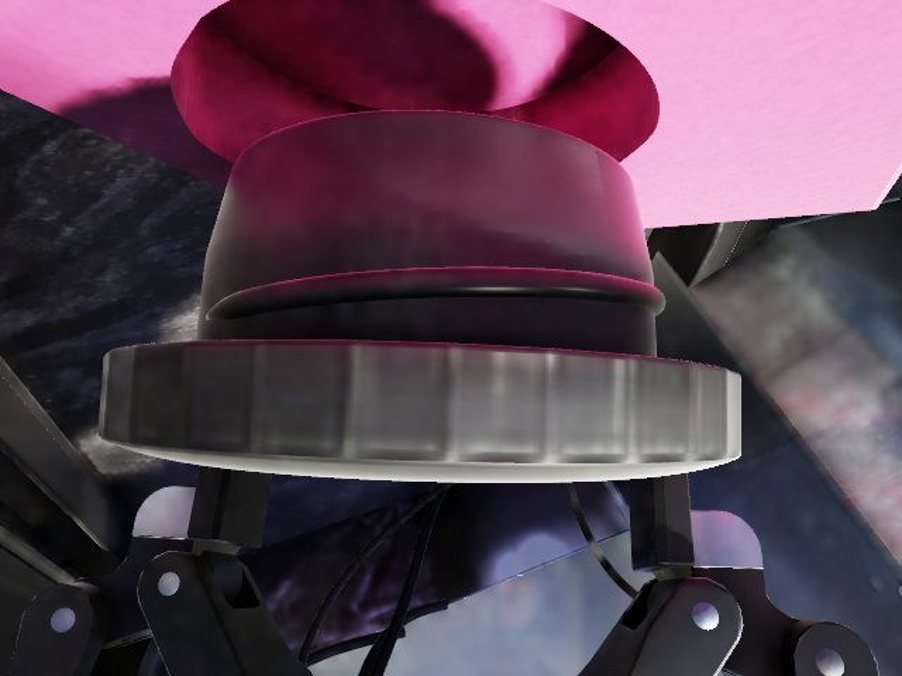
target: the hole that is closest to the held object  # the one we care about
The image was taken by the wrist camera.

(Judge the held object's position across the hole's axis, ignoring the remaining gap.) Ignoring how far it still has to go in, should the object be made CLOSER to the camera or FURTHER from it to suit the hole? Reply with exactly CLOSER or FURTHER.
CLOSER
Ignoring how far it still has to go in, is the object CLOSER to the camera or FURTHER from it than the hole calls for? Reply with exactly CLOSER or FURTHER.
FURTHER
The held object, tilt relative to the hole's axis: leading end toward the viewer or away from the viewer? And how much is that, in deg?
1 degree away
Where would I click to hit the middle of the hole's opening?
(414, 135)
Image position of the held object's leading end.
(434, 200)
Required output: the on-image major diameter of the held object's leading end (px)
405
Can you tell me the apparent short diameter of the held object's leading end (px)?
145
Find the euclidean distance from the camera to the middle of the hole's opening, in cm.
10.3 cm
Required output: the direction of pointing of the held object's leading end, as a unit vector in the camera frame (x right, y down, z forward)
[0.03, -0.99, 0.12]
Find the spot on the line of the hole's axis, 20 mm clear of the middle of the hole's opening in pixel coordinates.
(408, 258)
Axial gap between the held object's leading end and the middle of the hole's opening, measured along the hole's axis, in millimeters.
8.6 mm
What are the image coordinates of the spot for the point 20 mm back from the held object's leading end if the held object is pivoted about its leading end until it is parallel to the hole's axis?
(429, 318)
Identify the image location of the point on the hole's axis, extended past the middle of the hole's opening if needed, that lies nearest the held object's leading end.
(412, 188)
